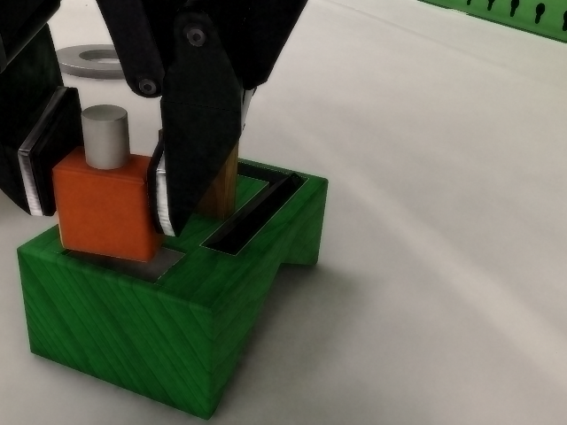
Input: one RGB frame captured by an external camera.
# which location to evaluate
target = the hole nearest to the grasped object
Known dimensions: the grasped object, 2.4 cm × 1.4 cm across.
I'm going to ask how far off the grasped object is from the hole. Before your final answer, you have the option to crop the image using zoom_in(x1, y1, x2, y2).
zoom_in(0, 110, 250, 360)
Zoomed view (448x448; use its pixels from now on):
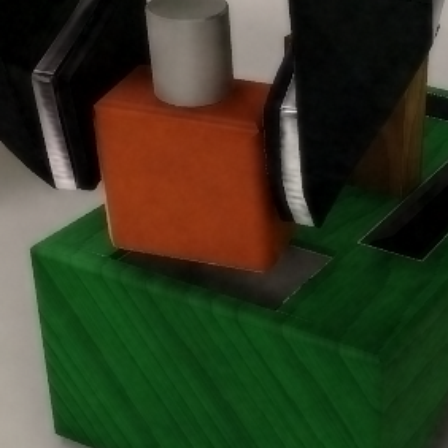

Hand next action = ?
Tilt the grasped object's upper end 4 degrees away from the camera, pivoting on its leading end. Twist it 12 degrees clockwise, as seen from its upper end. Shift the grasped object 2.5 mm right and 0.6 mm away from the camera. Then slide it straight in.

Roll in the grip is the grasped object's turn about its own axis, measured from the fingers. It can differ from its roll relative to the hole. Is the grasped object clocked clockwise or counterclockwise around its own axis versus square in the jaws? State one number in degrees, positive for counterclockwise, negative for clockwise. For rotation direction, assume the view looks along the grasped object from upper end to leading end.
-1

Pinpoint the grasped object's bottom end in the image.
(208, 241)

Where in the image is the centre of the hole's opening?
(226, 254)

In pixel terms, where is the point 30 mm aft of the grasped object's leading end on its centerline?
(191, 48)

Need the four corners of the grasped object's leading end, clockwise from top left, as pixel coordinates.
(152, 204), (301, 229), (269, 281), (109, 253)

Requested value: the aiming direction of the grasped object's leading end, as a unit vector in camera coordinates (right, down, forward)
[-0.08, 0.85, 0.53]

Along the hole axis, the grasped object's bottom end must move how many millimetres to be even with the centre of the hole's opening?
2.8 mm

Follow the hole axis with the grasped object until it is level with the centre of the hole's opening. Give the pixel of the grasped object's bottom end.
(208, 257)
